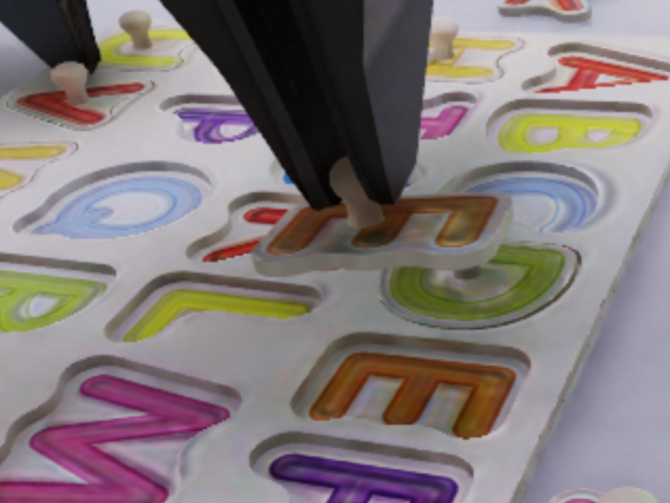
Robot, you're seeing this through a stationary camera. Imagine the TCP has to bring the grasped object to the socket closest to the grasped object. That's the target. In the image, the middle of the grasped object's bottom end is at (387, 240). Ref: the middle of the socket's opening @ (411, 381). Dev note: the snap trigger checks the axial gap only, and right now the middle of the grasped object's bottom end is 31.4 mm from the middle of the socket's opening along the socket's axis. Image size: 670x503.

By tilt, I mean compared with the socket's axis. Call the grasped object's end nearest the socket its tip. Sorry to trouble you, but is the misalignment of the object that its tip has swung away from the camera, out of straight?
No
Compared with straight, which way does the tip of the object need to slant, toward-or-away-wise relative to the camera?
Away from the camera
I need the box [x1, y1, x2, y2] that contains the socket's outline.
[291, 332, 531, 438]
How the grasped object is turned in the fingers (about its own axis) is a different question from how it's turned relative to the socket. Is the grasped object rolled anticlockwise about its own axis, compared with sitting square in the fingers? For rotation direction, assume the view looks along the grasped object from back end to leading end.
yes
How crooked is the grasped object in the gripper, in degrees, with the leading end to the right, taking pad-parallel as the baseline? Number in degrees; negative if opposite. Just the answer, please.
0
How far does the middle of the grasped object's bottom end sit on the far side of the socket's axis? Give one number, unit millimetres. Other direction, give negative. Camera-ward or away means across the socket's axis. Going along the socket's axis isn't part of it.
0.0
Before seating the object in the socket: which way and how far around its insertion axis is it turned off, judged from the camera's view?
counterclockwise 7°
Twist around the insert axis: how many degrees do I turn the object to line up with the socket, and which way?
7°, clockwise
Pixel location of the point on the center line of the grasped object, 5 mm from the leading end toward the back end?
(382, 214)
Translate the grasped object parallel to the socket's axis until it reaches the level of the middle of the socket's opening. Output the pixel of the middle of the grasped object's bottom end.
(411, 381)
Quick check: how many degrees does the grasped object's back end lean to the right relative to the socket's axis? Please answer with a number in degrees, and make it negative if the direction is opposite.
-1
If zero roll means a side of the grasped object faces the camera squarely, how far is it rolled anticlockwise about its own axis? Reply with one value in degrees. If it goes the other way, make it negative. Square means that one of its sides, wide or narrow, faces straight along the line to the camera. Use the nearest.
-19
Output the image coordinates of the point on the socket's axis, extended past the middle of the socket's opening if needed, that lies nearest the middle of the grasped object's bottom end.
(387, 240)
